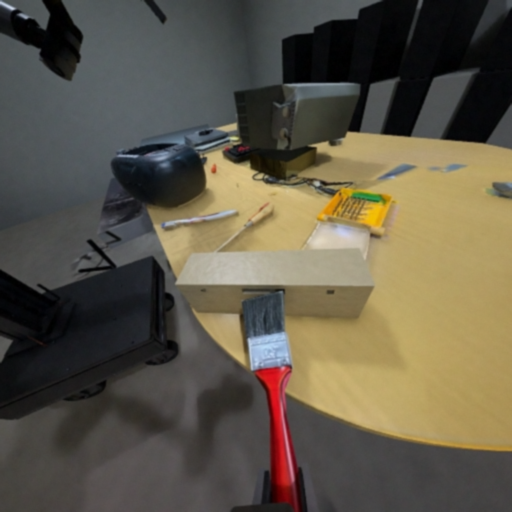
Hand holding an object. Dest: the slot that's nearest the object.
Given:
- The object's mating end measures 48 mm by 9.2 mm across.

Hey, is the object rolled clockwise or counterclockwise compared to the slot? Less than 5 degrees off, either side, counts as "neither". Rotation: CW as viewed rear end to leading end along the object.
counterclockwise
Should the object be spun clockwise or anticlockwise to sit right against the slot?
clockwise
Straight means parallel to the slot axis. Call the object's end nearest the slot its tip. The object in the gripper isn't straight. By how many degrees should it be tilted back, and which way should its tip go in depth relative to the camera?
7°, tip away from the camera
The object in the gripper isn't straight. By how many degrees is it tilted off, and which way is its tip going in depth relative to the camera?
7°, tip toward the camera
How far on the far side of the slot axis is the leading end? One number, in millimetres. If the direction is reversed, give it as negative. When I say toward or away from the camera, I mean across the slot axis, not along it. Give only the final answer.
+0.7
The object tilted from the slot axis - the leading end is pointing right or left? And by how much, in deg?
left, 13 degrees
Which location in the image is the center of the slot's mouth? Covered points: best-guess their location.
(263, 291)
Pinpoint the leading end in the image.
(262, 297)
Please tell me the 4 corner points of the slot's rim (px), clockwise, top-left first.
(241, 288), (284, 288), (285, 294), (243, 293)
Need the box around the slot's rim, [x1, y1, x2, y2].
[241, 288, 285, 294]
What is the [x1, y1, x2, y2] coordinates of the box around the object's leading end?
[241, 290, 284, 303]
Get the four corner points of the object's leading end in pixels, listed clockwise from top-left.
(241, 300), (282, 290), (284, 293), (244, 303)
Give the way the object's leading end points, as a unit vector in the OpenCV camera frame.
[-0.10, -0.79, 0.61]
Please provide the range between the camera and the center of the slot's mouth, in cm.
21.1 cm
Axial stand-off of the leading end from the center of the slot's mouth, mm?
7.0 mm
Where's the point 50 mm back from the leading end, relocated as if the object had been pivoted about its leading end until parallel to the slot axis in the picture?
(257, 343)
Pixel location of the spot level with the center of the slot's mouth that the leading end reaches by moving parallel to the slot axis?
(263, 291)
